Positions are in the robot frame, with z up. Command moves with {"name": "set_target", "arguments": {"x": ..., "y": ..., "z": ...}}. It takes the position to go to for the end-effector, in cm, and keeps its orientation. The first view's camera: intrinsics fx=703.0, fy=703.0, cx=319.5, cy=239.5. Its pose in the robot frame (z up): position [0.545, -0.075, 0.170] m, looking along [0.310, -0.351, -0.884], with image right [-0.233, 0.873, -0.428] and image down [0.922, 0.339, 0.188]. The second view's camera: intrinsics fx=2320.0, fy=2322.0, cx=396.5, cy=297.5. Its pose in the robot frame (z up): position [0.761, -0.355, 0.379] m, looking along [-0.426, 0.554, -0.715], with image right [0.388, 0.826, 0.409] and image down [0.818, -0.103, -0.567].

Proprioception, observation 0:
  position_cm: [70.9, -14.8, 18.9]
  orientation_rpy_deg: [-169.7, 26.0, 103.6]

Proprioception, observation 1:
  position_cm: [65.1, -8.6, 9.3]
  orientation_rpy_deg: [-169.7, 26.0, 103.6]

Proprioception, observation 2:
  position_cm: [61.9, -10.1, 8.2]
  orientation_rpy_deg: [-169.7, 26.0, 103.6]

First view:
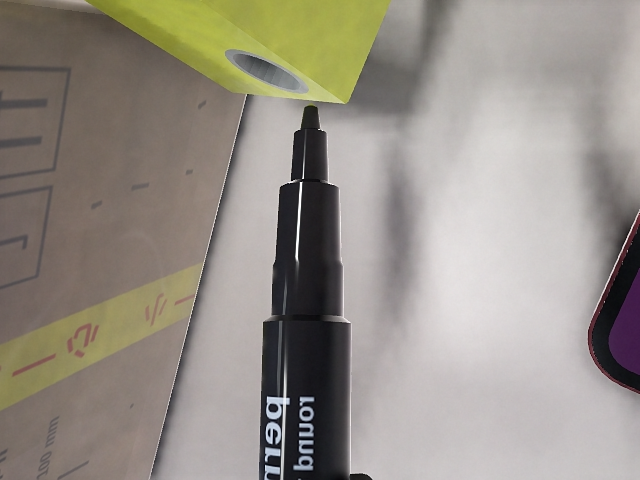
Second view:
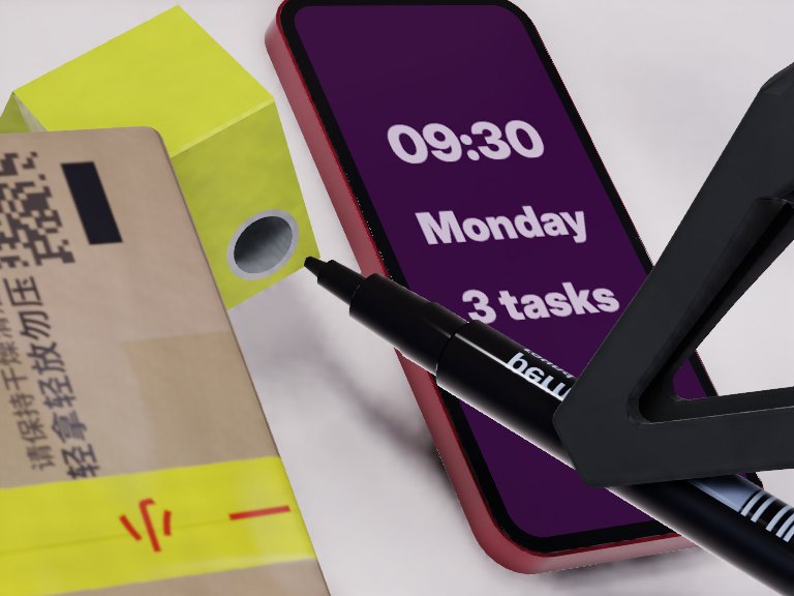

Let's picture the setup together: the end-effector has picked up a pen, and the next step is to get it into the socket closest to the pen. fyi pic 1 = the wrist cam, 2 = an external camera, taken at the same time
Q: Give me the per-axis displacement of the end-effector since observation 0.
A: [-9.0, 4.7, -10.7]
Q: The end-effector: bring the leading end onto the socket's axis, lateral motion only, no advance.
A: {"name": "set_target", "arguments": {"x": 61.8, "y": -10.9, "z": 8.5}}
